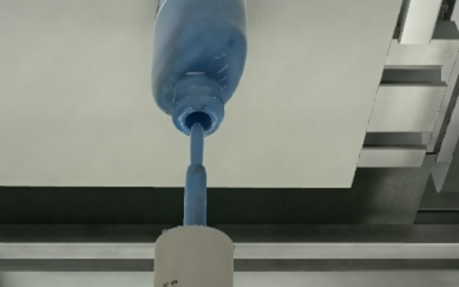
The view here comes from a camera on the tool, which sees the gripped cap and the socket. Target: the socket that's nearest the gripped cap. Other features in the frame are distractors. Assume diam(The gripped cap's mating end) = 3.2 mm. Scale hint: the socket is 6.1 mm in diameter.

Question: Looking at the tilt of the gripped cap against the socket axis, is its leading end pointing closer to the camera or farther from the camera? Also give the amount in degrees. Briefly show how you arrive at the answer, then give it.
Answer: Leading end at (197, 124)
30 mm back along its center line: (194, 229)
If it were straight, that would be at (197, 219)
The difference has a component of 10.7 px farther from the camera
At about 3.05 px/mm, that's 10.7 / 3.05 = 3.5 mm
Its tail end leans asin(3.5 / 30) = 7° that way, so its leading end points closer to the camera
Answer: Closer, 7 degrees

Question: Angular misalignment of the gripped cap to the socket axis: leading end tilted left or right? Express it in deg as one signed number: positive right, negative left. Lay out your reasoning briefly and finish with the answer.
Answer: Leading end at (197, 124)
30 mm back along its center line: (194, 229)
If it were straight, that would be at (197, 219)
The difference has a component of 2.3 px left
At about 4.71 px/mm, that's 2.3 / 4.71 = 0.5 mm
Its tail end leans asin(0.5 / 30) = 1° that way, so its leading end points right
Answer: 1

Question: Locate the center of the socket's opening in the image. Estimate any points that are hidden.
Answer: (198, 122)

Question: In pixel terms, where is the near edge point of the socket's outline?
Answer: (198, 112)

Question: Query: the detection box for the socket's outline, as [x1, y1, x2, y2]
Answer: [185, 112, 211, 131]

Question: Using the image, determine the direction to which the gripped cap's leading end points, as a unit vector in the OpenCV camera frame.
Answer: [0.01, -0.82, 0.57]

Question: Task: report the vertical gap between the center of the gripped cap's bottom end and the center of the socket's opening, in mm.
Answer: 1.0 mm

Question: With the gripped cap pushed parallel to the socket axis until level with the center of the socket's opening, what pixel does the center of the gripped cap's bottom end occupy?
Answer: (197, 121)
